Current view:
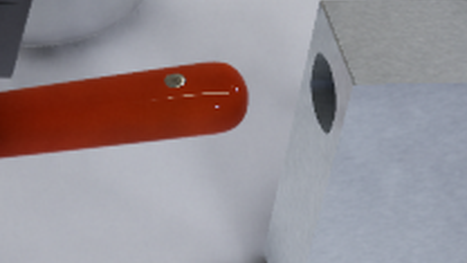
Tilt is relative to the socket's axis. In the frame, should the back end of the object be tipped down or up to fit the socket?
up
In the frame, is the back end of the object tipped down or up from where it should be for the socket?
down
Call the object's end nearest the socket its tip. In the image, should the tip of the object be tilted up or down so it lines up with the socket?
down
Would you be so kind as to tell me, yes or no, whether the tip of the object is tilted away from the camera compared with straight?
No
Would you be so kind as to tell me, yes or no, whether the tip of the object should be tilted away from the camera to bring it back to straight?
Yes
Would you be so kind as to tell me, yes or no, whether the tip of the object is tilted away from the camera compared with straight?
No
